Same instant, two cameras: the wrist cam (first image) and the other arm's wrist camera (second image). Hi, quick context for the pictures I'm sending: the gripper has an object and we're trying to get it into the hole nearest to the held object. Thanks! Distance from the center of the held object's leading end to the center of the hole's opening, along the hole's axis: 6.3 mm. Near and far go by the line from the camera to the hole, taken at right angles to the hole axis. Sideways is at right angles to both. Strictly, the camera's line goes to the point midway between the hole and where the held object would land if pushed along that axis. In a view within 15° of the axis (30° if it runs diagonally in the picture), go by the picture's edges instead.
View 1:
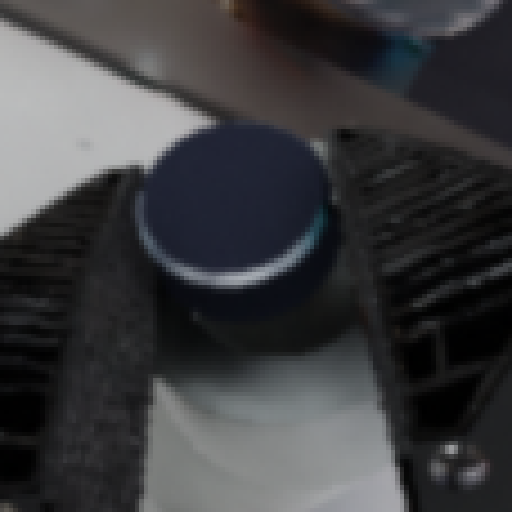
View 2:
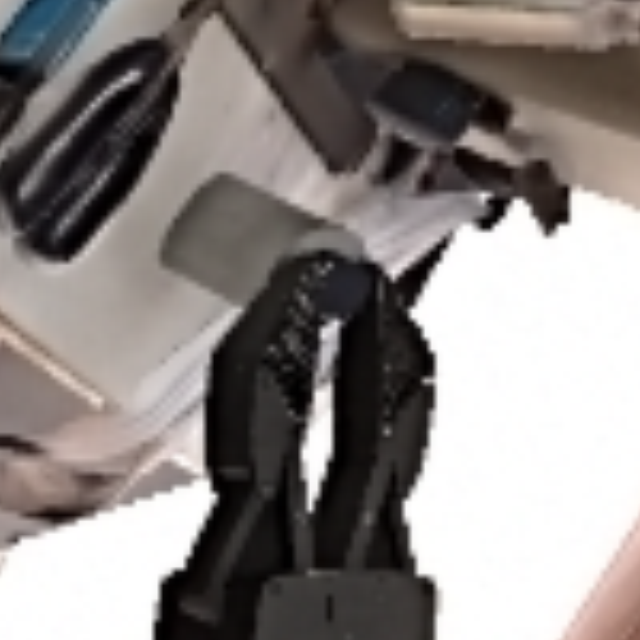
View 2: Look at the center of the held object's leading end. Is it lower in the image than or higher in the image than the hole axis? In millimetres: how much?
higher, 1 mm
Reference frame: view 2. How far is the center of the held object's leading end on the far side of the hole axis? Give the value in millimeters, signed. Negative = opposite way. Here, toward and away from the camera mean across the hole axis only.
-4
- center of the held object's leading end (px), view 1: (246, 244)
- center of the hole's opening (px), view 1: (279, 272)
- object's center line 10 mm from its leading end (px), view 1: (235, 207)
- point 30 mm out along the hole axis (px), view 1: (243, 153)
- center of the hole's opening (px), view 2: (317, 280)
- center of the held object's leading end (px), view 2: (321, 280)
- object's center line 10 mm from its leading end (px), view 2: (338, 288)
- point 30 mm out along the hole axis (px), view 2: (367, 303)
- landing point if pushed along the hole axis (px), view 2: (311, 275)
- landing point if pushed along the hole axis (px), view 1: (254, 266)
